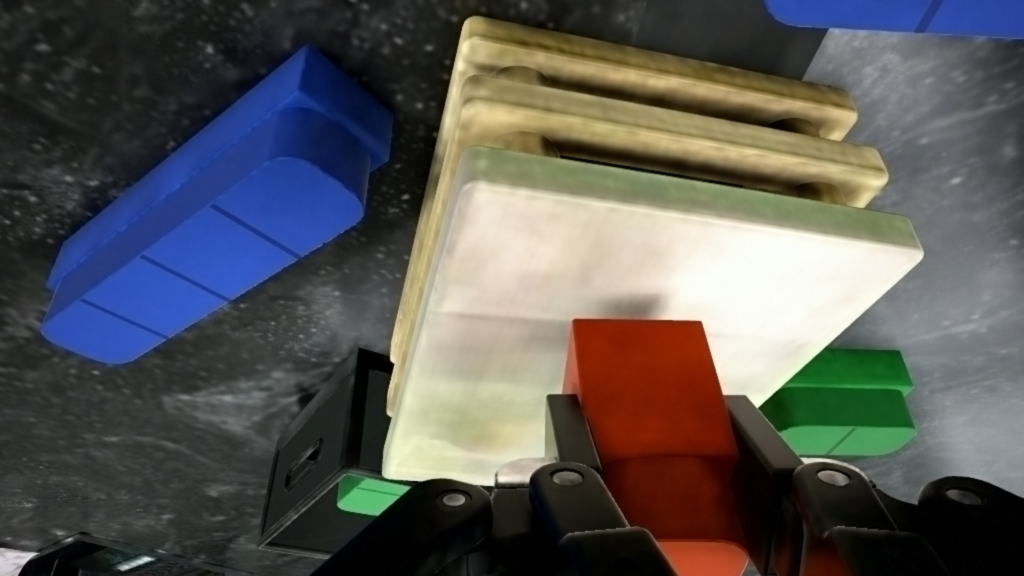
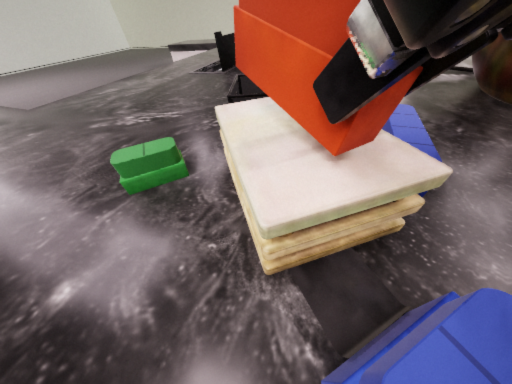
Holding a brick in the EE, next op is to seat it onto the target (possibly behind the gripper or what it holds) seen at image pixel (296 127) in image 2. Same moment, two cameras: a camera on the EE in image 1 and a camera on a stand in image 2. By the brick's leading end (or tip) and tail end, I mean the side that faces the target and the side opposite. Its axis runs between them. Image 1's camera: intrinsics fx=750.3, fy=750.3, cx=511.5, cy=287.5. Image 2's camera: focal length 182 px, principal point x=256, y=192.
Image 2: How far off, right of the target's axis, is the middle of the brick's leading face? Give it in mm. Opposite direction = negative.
-6.3
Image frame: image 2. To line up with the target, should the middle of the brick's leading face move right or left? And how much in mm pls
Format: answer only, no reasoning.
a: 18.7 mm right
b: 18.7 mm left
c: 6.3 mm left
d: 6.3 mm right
d
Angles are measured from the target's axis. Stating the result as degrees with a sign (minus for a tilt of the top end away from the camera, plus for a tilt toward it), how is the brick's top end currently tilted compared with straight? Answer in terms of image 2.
+8°
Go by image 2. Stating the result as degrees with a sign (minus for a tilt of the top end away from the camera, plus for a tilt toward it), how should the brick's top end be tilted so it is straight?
-8°
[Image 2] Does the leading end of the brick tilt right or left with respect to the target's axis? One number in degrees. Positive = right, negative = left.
-8
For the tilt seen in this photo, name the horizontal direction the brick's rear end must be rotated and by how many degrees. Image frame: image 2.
Left, 8°
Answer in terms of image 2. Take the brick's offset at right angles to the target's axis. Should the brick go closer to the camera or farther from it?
Closer
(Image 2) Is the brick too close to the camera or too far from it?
Too far
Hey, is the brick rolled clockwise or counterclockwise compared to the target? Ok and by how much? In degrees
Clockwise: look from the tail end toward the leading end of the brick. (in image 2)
11 deg counterclockwise
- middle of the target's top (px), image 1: x=593, y=392
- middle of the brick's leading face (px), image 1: x=603, y=471
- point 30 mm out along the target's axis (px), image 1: x=603, y=488
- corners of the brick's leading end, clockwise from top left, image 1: x=572, y=317, x=702, y=319, x=624, y=573, x=536, y=573
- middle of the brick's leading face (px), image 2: x=290, y=96
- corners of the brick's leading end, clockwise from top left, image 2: x=235, y=66, x=265, y=61, x=373, y=140, x=334, y=156
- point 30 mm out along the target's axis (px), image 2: x=300, y=85
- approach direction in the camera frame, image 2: [0.07, 0.71, 0.70]
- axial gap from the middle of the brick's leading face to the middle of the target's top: 21.7 mm
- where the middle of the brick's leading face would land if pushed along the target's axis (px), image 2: x=289, y=124
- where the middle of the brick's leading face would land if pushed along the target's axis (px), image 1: x=596, y=403
